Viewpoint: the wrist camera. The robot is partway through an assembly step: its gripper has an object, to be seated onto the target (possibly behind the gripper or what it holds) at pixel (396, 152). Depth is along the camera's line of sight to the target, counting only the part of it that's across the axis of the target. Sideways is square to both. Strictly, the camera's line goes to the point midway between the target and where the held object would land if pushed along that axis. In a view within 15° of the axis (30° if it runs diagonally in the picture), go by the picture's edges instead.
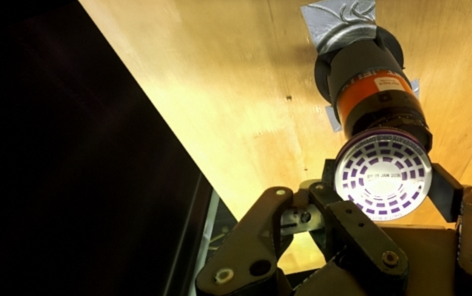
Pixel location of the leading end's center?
[380, 173]

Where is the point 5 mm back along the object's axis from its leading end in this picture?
[382, 177]

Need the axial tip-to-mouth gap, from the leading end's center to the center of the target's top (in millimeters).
23.9 mm

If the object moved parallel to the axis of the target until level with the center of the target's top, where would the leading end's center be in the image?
[371, 149]

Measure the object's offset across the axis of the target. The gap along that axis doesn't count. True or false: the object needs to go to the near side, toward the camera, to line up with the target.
False

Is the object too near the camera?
Yes

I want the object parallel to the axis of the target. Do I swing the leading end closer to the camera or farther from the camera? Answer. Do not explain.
Closer

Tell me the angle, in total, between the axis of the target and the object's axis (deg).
27°
